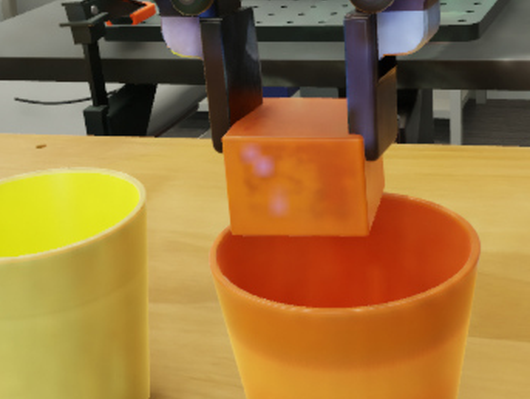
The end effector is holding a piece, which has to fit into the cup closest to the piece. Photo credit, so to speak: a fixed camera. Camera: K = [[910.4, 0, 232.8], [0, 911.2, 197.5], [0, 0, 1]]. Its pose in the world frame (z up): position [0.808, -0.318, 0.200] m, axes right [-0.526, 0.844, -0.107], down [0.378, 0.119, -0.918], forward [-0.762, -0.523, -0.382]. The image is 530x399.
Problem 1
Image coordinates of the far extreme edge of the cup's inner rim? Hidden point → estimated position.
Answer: [336, 195]
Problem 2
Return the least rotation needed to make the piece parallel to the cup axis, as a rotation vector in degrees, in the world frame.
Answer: [-1, 2, 0]
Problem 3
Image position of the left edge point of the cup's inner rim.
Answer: [216, 252]
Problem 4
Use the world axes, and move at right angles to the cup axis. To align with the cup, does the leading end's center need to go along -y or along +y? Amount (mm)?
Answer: 5.6 mm +y
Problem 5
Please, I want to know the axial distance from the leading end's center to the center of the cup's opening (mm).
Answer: 12.4
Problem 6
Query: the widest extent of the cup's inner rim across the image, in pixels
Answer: 254
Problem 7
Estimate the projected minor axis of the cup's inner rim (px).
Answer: 111
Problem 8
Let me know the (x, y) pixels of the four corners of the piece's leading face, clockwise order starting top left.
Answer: [261, 187], [385, 187], [370, 238], [230, 236]
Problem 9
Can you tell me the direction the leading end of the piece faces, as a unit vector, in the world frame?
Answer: [0.03, 0.01, -1.00]
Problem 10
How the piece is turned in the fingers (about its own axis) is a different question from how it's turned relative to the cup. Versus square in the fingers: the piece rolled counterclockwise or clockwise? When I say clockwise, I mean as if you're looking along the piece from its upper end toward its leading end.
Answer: counterclockwise
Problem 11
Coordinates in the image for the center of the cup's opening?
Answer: [341, 244]
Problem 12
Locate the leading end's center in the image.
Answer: [311, 210]
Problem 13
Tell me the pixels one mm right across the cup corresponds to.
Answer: 3.5
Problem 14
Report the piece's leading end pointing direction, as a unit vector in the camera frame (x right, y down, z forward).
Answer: [0.10, 0.93, 0.36]
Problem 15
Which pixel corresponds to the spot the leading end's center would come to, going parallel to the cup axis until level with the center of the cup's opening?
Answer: [314, 250]
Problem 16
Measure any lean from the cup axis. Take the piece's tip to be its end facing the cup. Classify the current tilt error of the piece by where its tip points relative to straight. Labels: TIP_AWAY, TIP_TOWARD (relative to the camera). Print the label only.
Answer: TIP_TOWARD
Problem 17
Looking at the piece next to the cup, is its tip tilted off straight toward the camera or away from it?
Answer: Its tip is tilted off toward the camera.
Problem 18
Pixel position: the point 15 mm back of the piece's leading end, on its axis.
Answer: [307, 160]
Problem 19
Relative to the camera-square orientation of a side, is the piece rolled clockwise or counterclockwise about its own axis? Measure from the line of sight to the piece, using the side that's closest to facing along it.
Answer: clockwise
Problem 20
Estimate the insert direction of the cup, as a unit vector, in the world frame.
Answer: [0.00, 0.00, -1.00]
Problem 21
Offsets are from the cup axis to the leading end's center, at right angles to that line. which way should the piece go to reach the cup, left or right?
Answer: right
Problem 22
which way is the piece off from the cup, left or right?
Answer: left
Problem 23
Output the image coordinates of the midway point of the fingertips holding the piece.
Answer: [304, 150]
